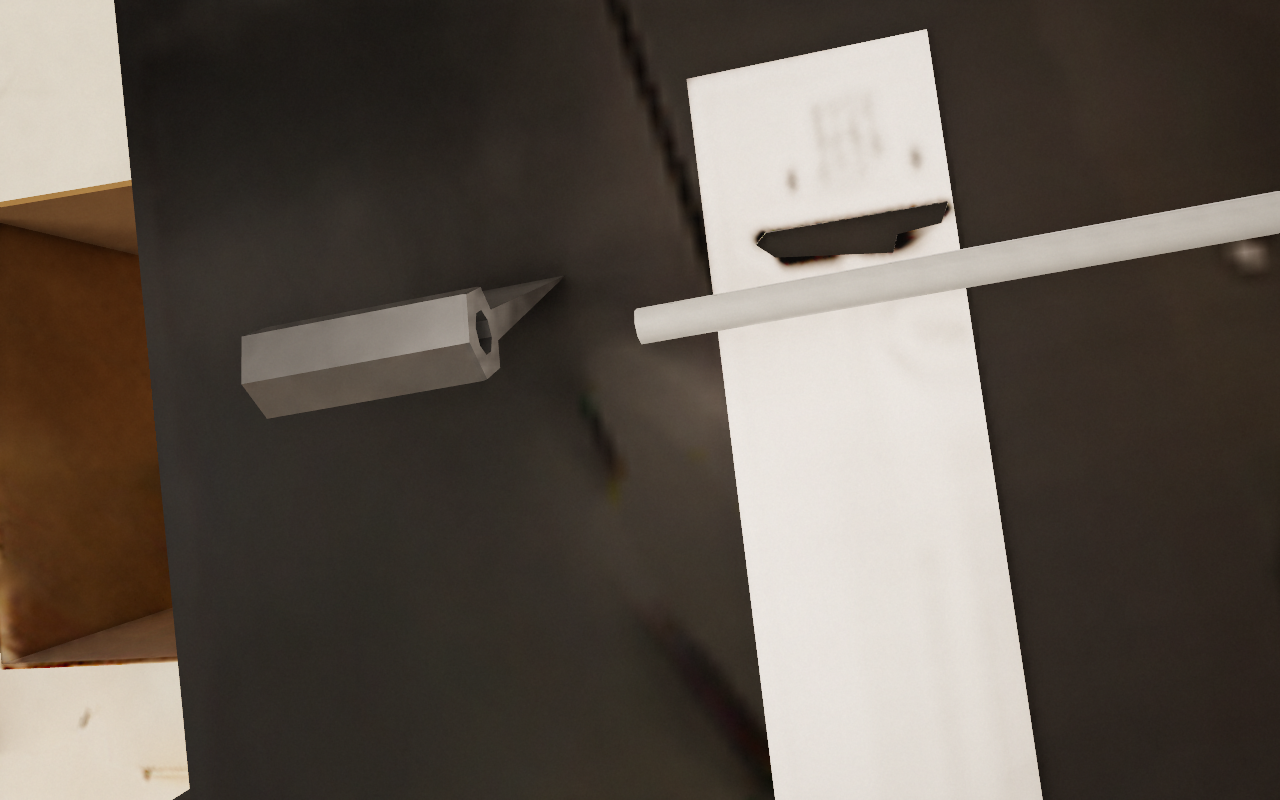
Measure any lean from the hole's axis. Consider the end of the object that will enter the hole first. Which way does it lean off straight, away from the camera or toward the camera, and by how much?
Away from the camera, 4.0°

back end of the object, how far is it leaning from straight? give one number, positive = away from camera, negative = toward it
-4.0°

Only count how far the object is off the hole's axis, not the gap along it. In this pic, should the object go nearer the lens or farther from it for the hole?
Farther

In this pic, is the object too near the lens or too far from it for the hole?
Too near

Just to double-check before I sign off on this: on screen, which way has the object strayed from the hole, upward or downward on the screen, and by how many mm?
Downward, 3 mm
